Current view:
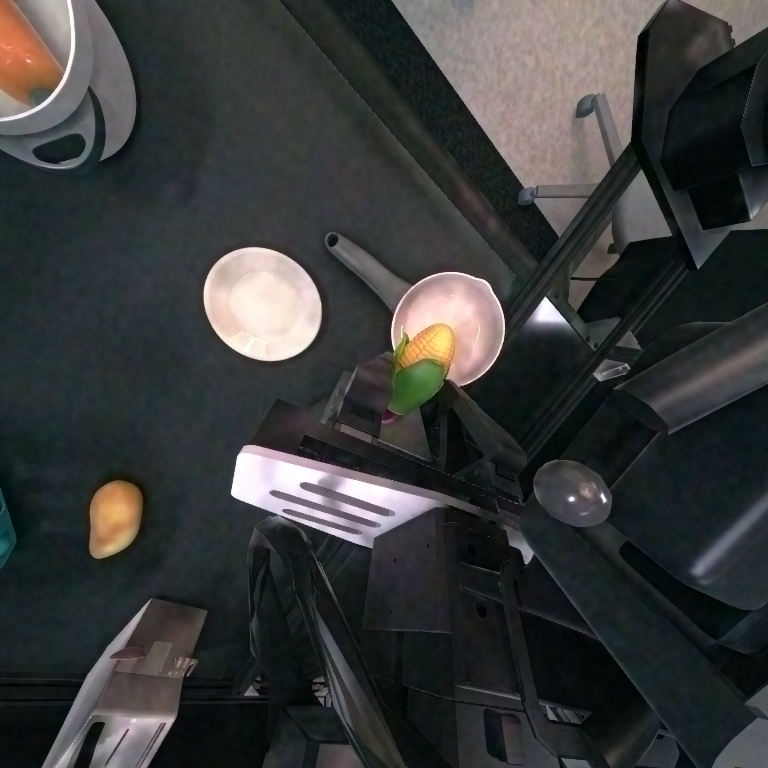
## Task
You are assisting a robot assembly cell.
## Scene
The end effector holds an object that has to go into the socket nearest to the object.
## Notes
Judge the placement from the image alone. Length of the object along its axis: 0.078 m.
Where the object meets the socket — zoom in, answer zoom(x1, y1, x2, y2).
zoom(330, 310, 500, 480)
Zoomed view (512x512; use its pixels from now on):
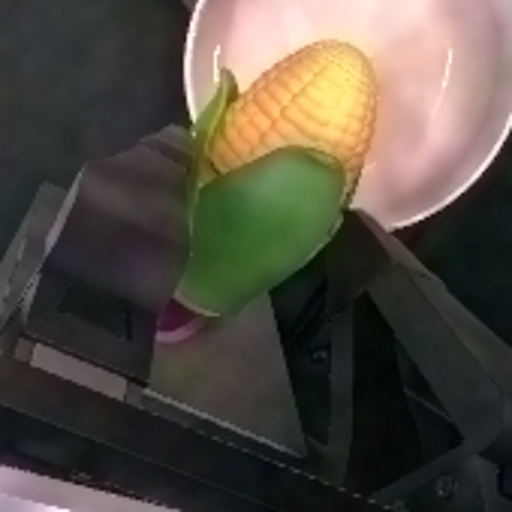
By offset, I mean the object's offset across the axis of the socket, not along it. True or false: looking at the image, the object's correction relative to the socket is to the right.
False
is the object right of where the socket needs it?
yes
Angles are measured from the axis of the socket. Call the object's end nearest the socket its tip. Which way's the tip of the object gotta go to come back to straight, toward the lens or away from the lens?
Toward
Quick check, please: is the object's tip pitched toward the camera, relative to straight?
No
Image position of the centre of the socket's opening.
(131,276)
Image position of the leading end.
(193,288)
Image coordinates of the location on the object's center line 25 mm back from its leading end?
(240,220)
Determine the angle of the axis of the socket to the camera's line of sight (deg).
61
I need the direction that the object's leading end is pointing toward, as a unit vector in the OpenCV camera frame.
[-0.47, 0.76, 0.44]
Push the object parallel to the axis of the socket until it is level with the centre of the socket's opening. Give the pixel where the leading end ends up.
(178,312)
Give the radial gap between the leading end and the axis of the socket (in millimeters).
17.3
